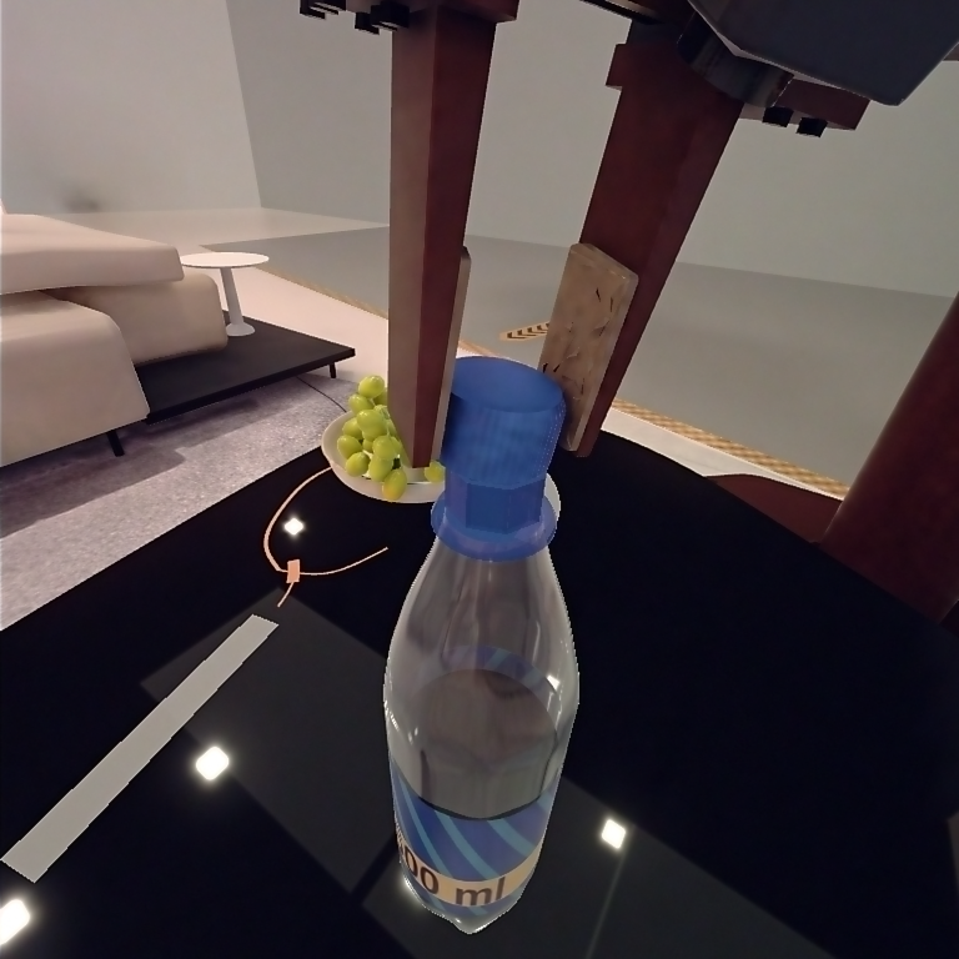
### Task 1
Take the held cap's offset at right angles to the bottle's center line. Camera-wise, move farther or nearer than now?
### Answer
Nearer
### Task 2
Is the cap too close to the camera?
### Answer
No.
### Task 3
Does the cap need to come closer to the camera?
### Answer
Yes.
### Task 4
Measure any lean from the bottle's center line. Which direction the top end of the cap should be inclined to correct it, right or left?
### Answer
It should be inclined to the left.
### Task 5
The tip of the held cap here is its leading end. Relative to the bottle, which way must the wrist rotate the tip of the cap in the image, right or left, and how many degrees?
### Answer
Right, 7 degrees
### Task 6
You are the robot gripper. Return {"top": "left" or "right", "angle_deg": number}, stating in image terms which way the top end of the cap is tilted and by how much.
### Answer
{"top": "right", "angle_deg": 7}
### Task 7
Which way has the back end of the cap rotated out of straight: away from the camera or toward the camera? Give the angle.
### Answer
Toward the camera, 3°
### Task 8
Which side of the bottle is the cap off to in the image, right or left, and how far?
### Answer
Left, 2.8 mm
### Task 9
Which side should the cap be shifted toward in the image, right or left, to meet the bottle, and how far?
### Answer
Right, 2.8 mm
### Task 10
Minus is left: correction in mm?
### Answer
2.8 mm
